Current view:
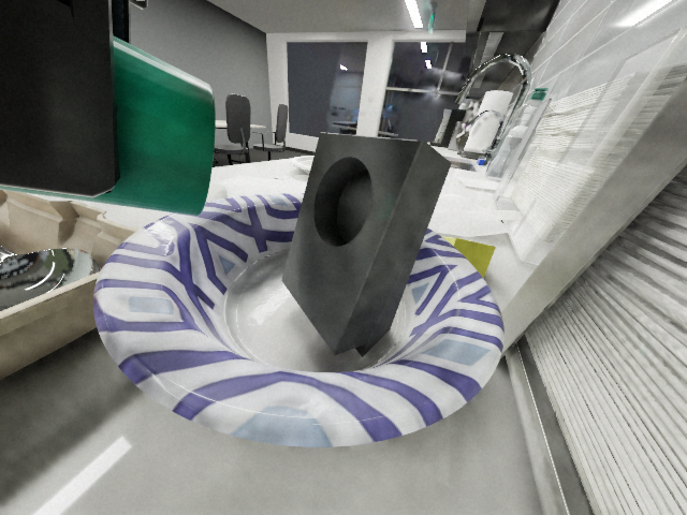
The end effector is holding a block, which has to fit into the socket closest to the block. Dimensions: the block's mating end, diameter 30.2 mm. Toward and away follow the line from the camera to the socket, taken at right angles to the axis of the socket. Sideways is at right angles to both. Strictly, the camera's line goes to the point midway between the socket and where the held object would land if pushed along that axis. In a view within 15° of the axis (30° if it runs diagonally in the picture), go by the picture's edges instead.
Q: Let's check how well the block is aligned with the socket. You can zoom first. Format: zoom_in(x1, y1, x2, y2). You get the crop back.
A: zoom_in(50, 0, 470, 420)
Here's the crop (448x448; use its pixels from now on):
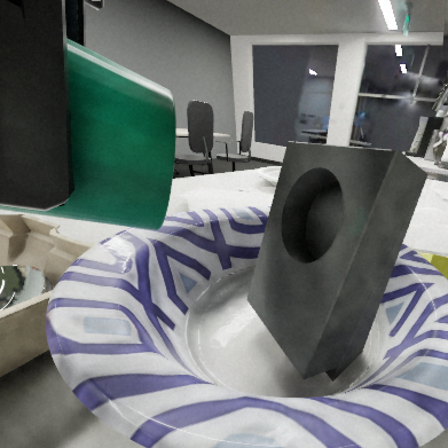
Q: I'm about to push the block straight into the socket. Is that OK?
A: No. Move the block 3 mm down in the image and 4 mm toward the camera. Then guide it straight in.
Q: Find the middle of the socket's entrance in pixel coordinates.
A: (307, 216)
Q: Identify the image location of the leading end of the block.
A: (162, 166)
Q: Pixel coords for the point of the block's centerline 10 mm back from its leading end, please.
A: (103, 148)
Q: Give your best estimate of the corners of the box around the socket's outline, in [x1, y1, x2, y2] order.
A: [281, 167, 343, 263]
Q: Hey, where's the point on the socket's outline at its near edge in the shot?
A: (339, 226)
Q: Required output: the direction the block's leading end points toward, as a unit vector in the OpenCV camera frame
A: [0.74, 0.03, 0.68]
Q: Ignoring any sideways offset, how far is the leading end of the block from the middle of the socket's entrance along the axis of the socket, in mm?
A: 42 mm
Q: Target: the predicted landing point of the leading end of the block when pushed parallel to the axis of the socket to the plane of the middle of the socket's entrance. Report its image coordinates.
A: (303, 207)
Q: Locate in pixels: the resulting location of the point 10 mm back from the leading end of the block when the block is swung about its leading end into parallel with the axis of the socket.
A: (103, 148)
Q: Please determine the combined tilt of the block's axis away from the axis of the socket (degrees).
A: 1 deg
